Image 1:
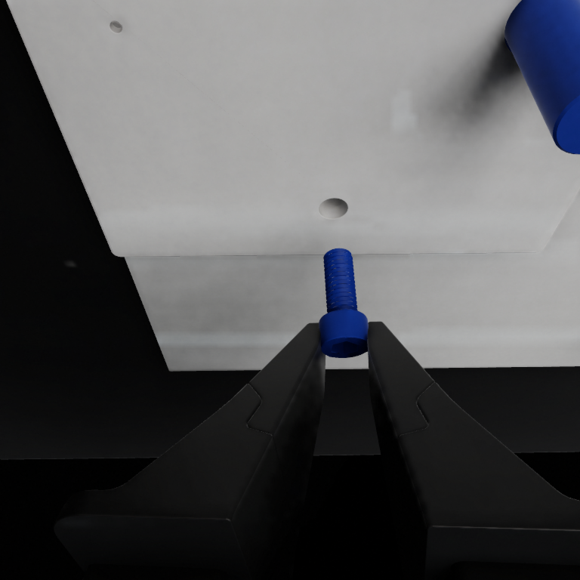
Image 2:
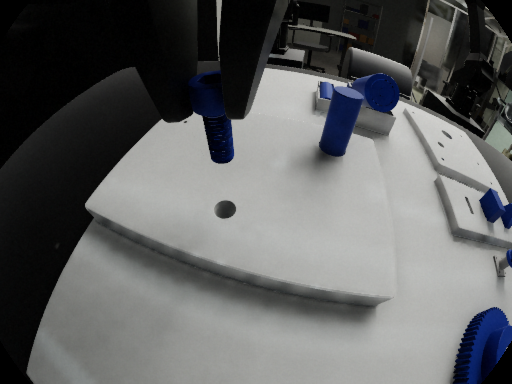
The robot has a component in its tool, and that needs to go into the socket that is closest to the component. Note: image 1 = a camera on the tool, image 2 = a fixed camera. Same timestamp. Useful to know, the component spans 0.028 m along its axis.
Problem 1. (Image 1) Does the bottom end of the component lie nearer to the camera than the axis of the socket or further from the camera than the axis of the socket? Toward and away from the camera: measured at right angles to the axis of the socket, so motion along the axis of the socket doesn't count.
Nearer

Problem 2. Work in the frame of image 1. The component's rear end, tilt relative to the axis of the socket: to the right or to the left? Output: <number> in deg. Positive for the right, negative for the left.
0

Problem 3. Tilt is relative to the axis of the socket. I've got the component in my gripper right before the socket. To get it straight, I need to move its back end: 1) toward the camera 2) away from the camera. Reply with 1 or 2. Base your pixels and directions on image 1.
1

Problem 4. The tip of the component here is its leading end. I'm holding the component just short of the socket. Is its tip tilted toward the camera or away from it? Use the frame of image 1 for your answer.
Toward the camera.
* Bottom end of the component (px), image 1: (337, 256)
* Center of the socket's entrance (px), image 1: (333, 209)
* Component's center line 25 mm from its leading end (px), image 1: (344, 337)
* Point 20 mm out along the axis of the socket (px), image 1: (337, 258)
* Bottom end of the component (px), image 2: (222, 156)
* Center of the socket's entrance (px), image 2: (224, 209)
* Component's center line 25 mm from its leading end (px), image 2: (213, 89)
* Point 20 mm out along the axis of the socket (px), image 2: (219, 174)
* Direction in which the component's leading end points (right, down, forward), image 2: [-0.01, 0.58, 0.82]
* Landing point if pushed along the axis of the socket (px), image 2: (228, 199)
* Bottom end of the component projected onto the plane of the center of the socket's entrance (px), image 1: (332, 196)

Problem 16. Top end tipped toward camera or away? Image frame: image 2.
toward
